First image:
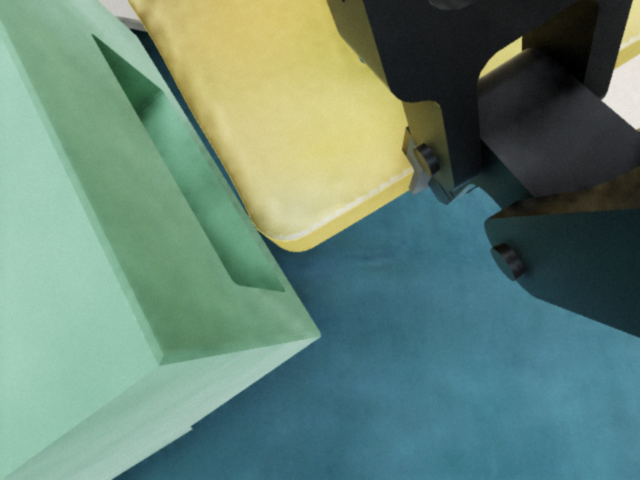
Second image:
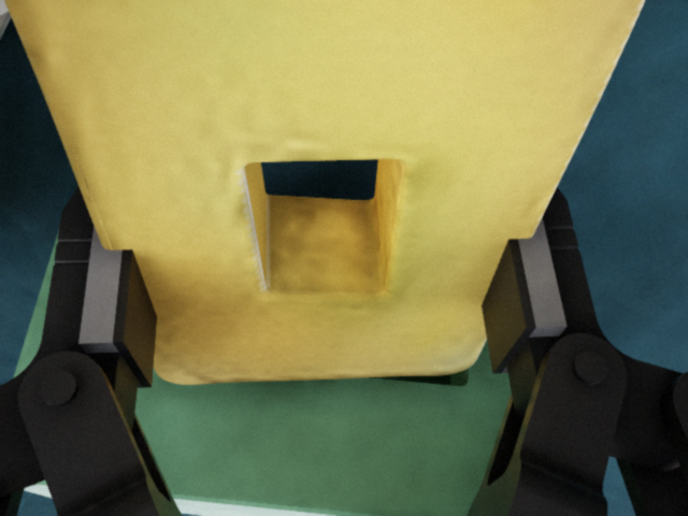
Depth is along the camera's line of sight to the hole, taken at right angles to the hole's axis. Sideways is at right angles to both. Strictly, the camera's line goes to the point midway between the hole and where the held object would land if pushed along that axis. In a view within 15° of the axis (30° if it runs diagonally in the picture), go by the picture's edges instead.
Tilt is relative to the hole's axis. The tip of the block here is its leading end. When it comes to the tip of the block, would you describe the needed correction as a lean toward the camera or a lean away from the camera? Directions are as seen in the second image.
Away
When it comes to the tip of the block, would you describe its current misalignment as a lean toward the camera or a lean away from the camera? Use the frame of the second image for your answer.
Toward
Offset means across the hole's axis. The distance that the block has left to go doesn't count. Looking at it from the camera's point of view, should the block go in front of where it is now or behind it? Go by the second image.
behind
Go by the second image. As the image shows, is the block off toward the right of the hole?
No
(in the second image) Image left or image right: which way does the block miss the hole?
Image left
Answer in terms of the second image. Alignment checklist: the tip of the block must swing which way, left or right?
right
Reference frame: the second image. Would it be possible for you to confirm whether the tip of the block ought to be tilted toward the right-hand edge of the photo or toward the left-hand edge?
It ought to be tilted toward the right-hand edge.
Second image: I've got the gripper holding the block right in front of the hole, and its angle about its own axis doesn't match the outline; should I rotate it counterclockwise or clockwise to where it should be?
Rotate it 9° clockwise.
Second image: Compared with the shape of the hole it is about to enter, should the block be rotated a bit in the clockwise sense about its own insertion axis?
Yes
